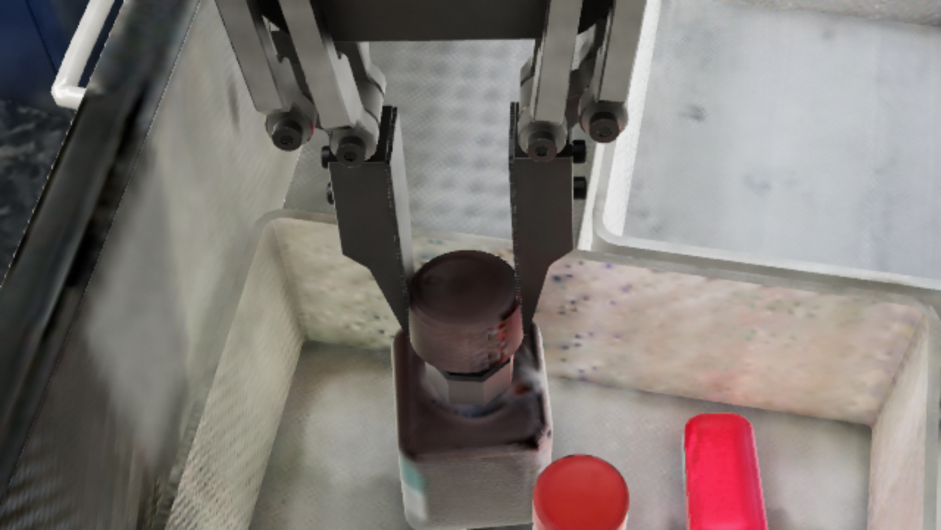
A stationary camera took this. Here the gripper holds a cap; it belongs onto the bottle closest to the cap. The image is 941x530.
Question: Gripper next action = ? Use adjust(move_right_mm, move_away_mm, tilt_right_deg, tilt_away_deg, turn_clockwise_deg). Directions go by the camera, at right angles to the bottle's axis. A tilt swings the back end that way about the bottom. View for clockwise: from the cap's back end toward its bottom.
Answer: adjust(0.3, 2.2, 0, -14, 0)
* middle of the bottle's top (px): (469, 343)
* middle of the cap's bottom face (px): (467, 332)
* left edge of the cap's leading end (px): (409, 336)
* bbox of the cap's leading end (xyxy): [410, 292, 524, 374]
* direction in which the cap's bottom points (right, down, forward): [0.05, 0.73, 0.68]
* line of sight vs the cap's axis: 45 degrees
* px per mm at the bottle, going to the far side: 3.5
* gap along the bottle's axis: 9.0 mm
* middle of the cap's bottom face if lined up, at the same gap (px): (467, 324)
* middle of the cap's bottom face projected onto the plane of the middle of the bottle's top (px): (468, 351)
